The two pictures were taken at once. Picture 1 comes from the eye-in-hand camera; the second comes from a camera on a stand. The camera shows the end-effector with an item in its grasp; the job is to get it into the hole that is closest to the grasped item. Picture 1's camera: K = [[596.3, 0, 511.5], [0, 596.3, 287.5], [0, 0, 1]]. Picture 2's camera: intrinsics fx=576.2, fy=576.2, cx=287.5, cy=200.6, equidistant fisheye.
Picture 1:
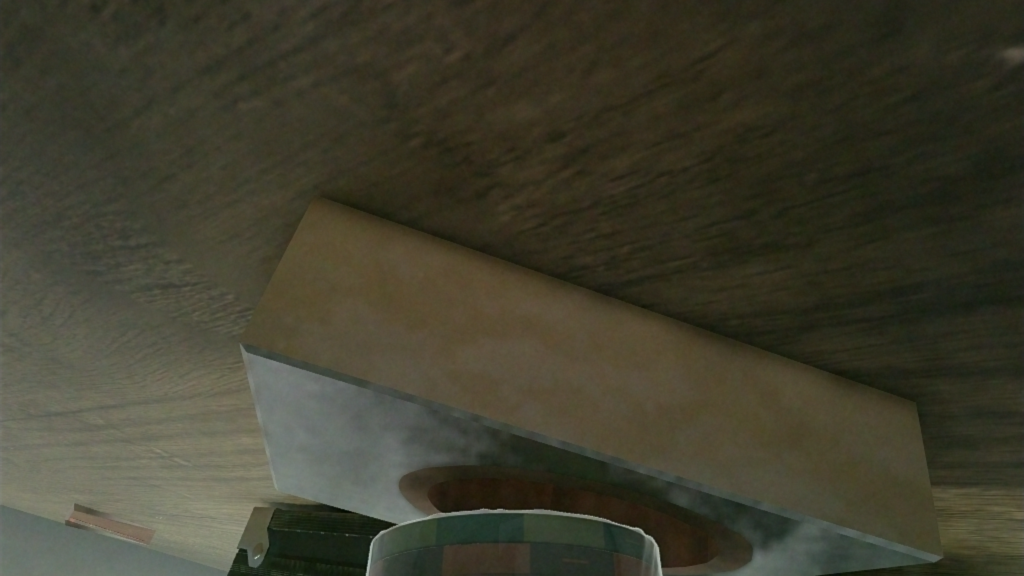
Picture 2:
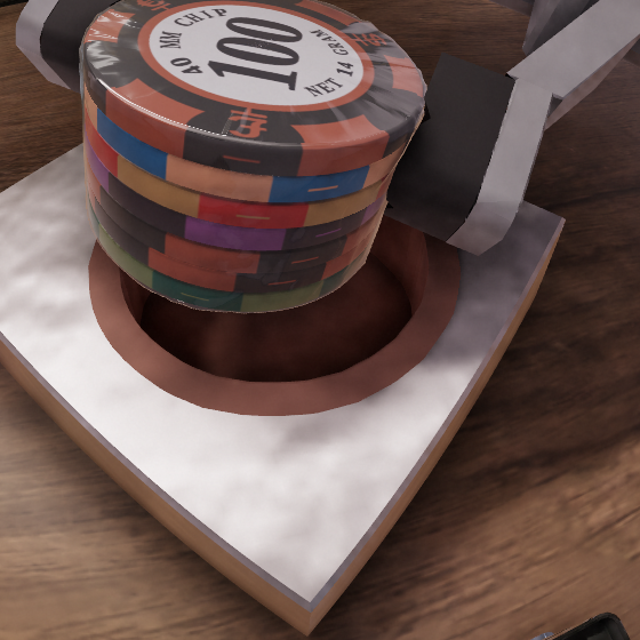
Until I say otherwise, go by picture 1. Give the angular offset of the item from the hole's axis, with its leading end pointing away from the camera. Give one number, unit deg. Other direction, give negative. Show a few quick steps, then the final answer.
If it were straight, the item would be seen about 80° from end-on
It's seen about 77° from end-on
Its rear end leans 80 - 77 = 3° nearer to the camera, so its leading end points further from the camera
=> +3
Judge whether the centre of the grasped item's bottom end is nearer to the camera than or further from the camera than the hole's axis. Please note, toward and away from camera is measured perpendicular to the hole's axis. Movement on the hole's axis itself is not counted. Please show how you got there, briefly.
Picture 1: leading end at (514, 547), hole at (567, 528)
Picture 2: leading end at (232, 202), hole at (273, 249)
Let g be the gap along the axis, d the offset away from picture 1's camera, and s the offset to the right in picture 1
s ≈ -7.3 mm
In picture 1 it looks 3.9 mm out along the axis: 0.98 g + 0.21 d + 0.01 s = 3.9
In picture 2 it looks 6.9 mm out along the axis: 0.72 g - 0.64 d - 0.28 s = 6.9
Solving: g = 4.6 mm, d = -2.4 mm
=> Nearer
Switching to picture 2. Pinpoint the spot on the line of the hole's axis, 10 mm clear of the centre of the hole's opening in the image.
(271, 193)
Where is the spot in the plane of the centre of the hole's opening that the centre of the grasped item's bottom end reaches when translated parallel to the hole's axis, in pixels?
(234, 226)
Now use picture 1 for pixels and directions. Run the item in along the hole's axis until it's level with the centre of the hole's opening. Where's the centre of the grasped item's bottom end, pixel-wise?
(520, 514)
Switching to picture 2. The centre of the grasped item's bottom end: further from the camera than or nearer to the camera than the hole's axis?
Further
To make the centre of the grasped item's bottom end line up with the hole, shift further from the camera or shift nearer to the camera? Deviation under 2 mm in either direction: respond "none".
Nearer
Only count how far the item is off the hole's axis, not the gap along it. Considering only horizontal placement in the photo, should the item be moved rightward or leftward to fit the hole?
It should be moved rightward.
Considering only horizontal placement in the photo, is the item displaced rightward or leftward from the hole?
It's displaced leftward.
